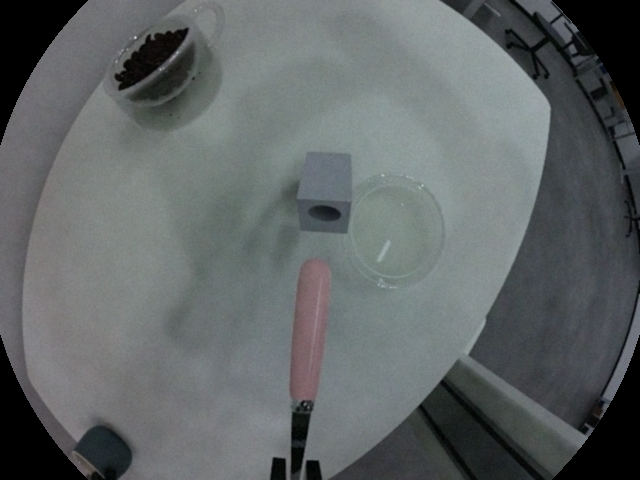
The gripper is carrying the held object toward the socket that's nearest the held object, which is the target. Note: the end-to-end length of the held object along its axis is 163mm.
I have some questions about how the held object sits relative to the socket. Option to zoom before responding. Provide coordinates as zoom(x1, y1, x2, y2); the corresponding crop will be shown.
zoom(190, 130, 430, 370)
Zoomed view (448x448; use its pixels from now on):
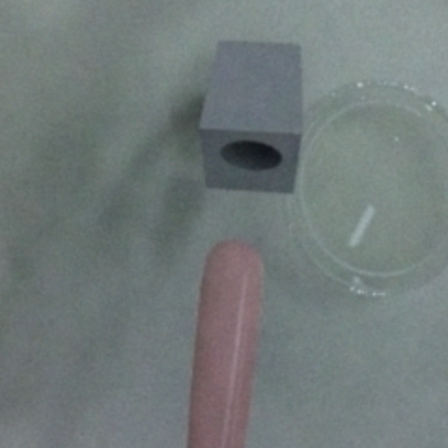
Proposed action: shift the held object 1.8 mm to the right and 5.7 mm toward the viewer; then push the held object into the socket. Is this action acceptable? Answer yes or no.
No. Tilt the held object's tail end 13 degrees toward the viewer, pivoting on its leading end. Then make that move, and guide it straight in.
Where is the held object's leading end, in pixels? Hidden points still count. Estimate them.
(236, 240)
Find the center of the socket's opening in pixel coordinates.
(251, 156)
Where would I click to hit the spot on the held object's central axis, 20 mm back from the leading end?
(227, 320)
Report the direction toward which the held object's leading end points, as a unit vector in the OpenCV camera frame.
[0.09, -0.92, 0.38]
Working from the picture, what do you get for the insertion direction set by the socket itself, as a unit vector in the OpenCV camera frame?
[0.08, -0.82, 0.57]
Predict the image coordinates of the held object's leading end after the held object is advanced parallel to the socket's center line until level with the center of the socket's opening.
(243, 168)
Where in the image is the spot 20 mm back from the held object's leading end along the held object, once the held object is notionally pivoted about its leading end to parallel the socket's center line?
(228, 315)
